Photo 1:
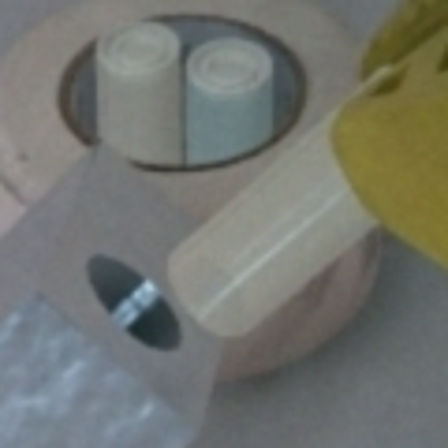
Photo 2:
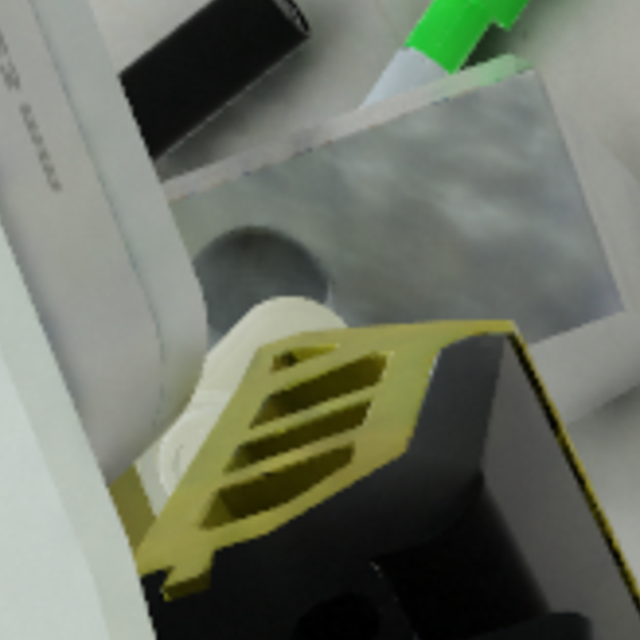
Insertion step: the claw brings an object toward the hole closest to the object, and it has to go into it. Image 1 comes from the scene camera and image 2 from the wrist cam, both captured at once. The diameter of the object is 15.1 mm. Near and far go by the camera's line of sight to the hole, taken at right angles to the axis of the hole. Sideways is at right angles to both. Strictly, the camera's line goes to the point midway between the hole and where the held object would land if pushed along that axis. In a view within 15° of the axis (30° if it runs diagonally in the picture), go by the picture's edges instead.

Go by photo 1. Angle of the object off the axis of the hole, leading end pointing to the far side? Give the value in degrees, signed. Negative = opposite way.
11
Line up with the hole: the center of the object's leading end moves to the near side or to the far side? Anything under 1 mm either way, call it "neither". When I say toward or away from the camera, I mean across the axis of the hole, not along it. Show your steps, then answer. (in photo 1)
Leading end at [210, 292], hole at [134, 303]
Gap along the axis ≈ 7.7 mm
Pushed straight in, it lands at [172, 327]
Its miss has a component of 9.9 px to the far side
Scale that way ≈ 2.93 px/mm
Offset = 9.9 / 2.93 = 3.4 mm
Answer: near side
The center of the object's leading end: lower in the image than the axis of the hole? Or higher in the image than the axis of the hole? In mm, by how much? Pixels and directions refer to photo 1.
6.0 mm lower
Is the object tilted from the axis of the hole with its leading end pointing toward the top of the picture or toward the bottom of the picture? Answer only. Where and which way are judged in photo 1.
up
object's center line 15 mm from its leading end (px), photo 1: [283, 229]
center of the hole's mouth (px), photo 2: [255, 304]
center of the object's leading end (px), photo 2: [293, 365]
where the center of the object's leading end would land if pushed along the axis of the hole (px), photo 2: [293, 353]
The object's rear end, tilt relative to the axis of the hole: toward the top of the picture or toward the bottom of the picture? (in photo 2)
down
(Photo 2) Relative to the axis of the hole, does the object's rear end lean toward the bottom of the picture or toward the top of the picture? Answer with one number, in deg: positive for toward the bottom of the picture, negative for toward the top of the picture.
3
